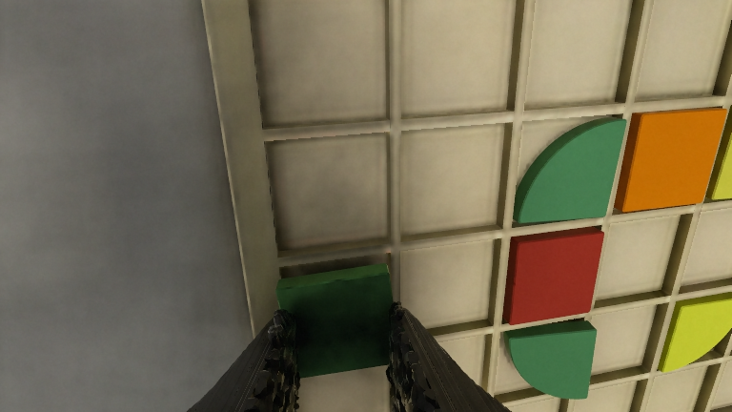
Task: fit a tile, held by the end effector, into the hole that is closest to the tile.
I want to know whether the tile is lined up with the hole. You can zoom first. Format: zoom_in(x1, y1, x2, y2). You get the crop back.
zoom_in(240, 200, 440, 400)
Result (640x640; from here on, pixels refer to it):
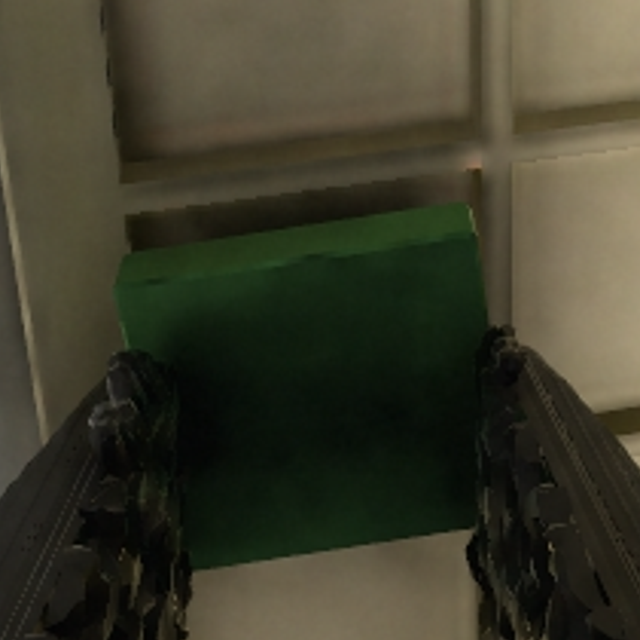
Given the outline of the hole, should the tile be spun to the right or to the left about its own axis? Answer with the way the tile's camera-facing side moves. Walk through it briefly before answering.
Across its leading end, its midline runs from (156, 398) to (489, 346)
Matched to the hole, that would run from (153, 383) to (491, 362)
So it's rolled about 6° to the left
Final answer: Right
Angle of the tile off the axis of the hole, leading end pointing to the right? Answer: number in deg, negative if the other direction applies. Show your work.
Leading end at (323, 372)
10 mm back along its center line: (323, 460)
If it were straight, that would be at (343, 457)
The difference has a component of 20.6 px to the left
At about 14.53 px/mm, that's 20.6 / 14.53 = 1.4 mm
Its back end leans asin(1.4 / 10) = 8° that way, so its leading end points to the right
Final answer: 8
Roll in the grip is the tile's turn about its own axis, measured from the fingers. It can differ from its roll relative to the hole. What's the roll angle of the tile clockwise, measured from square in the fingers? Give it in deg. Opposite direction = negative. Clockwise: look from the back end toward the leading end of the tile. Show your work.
Across its leading end, its midline runs from (156, 398) to (489, 346)
Square in the fingers, that would run from (153, 378) to (491, 366)
So it's rolled about 8° anticlockwise
Final answer: -8
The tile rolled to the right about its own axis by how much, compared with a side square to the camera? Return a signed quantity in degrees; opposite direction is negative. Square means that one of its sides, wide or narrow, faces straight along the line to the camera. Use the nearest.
-9
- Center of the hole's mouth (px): (316, 345)
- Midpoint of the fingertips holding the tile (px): (327, 407)
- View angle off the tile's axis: 36 degrees
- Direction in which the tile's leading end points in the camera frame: [-0.06, -0.34, 0.94]
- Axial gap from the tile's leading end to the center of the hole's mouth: 3.2 mm
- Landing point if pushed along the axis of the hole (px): (317, 349)
